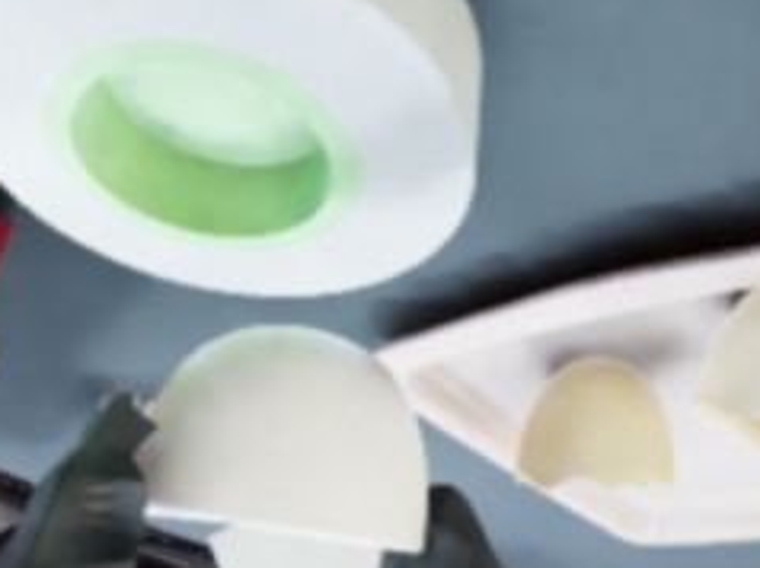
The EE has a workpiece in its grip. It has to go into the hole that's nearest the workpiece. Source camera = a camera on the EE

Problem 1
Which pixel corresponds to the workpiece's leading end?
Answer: [304, 335]
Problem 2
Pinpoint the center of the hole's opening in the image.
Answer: [197, 161]
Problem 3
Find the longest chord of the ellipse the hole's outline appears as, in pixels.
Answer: 270 px
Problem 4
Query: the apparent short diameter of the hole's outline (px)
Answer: 161 px
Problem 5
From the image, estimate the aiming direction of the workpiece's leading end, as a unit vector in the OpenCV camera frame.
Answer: [0.17, -0.95, 0.27]
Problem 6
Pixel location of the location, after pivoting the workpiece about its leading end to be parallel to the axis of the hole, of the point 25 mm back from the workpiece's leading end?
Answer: [268, 513]
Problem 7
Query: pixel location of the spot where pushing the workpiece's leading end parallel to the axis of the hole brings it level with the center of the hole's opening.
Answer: [332, 196]
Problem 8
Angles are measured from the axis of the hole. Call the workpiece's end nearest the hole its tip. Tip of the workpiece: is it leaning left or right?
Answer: Left.
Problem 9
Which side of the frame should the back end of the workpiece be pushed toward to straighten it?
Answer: Left
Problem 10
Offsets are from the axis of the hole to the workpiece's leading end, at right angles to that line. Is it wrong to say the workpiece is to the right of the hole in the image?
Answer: No
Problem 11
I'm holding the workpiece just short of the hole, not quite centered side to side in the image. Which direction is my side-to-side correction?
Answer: Leftward.
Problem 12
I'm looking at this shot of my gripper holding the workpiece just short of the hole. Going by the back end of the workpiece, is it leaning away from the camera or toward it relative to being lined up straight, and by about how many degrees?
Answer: Away from the camera, 9.8°
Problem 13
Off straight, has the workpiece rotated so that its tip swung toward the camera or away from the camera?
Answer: Toward the camera
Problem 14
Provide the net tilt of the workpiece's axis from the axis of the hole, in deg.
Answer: 10.2°
